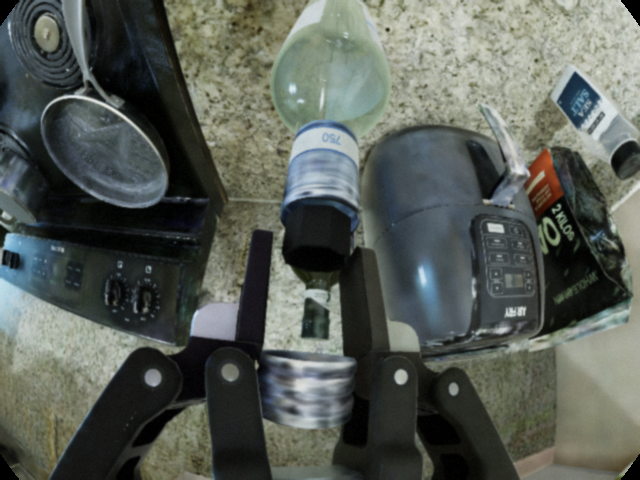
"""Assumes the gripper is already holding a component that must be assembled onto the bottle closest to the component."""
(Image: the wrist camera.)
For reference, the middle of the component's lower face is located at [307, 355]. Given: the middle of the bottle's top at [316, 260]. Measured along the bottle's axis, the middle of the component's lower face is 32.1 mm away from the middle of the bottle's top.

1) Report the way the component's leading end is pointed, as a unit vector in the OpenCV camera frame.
[0.09, -0.94, 0.34]
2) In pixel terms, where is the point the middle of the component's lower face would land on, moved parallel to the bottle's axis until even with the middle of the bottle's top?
[315, 257]
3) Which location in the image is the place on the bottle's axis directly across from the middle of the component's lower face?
[308, 356]
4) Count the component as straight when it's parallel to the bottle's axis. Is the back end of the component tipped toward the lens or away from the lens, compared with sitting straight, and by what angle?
Away from the lens, 8°
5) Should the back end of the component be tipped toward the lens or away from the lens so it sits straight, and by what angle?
Toward the lens, 8°
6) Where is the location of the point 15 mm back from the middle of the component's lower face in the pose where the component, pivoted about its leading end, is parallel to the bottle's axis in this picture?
[303, 404]
